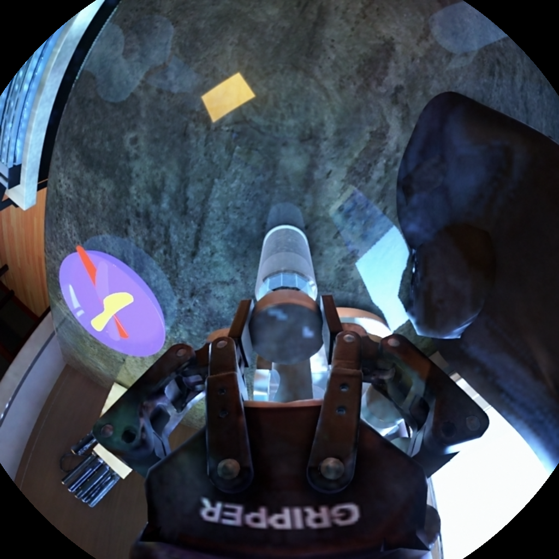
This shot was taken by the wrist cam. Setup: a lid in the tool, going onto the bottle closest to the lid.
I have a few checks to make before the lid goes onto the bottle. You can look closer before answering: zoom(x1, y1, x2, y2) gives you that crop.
zoom(230, 250, 340, 360)
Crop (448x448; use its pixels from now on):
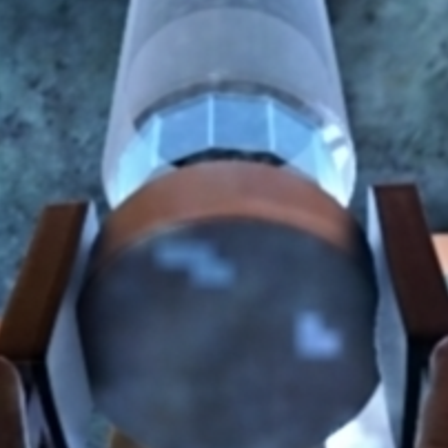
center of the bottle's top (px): [229, 235]
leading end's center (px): [230, 290]
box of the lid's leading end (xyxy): [85, 158, 376, 400]
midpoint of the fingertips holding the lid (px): [229, 248]
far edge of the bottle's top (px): [229, 316]
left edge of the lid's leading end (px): [85, 289]
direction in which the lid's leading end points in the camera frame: [0.04, -0.41, 0.91]
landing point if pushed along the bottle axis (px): [230, 235]
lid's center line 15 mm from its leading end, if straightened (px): [231, 369]
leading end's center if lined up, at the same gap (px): [229, 289]
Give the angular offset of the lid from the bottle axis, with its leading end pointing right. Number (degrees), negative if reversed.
+0.8
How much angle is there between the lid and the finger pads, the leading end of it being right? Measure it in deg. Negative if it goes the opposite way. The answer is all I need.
+0.3
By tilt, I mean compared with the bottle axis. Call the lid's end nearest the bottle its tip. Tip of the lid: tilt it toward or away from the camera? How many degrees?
Toward, 10.5°
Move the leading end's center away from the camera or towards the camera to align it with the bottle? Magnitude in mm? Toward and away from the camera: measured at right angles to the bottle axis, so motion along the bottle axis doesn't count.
towards, 0.1 mm
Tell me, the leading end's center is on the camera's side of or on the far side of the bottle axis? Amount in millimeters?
far side, 0.1 mm
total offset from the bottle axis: 0.2 mm
